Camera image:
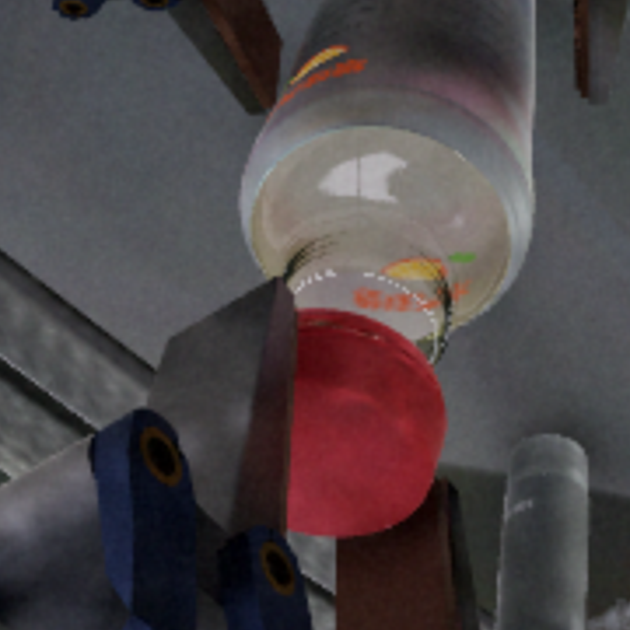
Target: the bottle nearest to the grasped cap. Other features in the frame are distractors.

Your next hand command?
Move the grasped cap 0.002 m right and 0.003 m toward the camera. Then guide it straight on.
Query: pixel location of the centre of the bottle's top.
[357, 336]
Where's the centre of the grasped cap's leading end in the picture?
[332, 389]
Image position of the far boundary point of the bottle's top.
[343, 396]
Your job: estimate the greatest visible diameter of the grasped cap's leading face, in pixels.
221 px
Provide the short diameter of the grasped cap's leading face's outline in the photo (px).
157 px
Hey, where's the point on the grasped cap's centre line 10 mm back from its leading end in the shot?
[322, 431]
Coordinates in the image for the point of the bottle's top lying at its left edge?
[274, 317]
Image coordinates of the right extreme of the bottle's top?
[441, 355]
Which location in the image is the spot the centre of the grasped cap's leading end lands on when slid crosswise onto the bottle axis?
[347, 380]
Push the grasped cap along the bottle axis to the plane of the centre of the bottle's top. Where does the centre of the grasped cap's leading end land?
[343, 344]
